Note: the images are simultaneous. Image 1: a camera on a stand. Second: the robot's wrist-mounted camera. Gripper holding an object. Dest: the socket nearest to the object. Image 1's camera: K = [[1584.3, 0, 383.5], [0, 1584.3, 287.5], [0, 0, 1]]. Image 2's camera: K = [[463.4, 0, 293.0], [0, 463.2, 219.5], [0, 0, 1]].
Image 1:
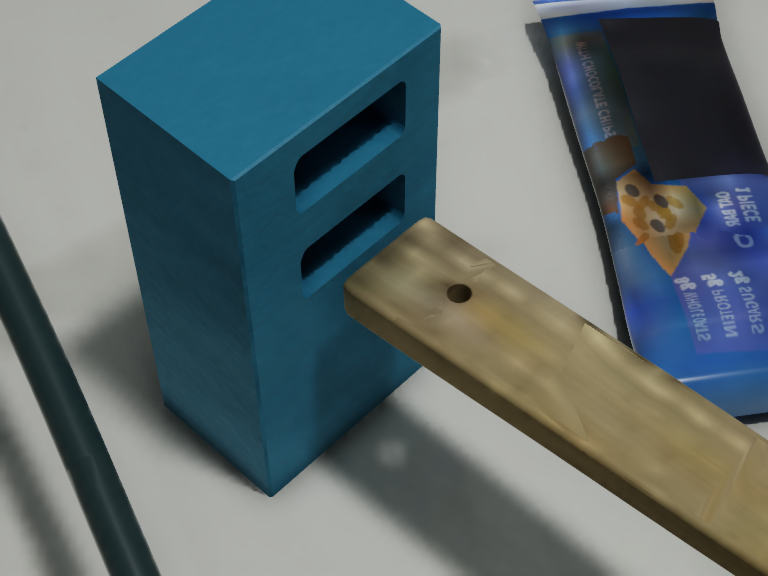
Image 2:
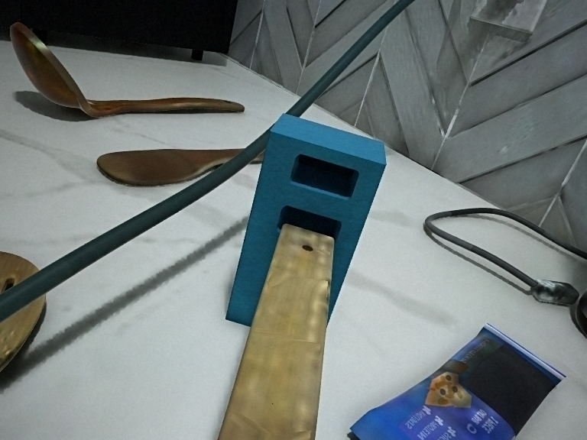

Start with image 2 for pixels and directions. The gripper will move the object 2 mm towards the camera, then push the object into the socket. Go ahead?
Yes. It's already straight, so go ahead.
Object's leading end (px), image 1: [382, 261]
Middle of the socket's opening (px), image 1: [354, 235]
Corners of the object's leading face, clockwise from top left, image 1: [339, 281], [423, 211], [423, 243], [341, 312]
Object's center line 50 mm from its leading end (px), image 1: [583, 402]
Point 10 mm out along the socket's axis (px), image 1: [391, 263]
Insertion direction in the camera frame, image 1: [-0.72, -0.55, 0.42]
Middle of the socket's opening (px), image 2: [308, 226]
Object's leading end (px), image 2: [306, 238]
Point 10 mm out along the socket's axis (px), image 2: [306, 236]
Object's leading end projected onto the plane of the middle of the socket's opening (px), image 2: [308, 231]
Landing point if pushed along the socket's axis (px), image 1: [356, 241]
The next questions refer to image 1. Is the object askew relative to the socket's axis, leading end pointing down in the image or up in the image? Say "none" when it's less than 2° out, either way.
none
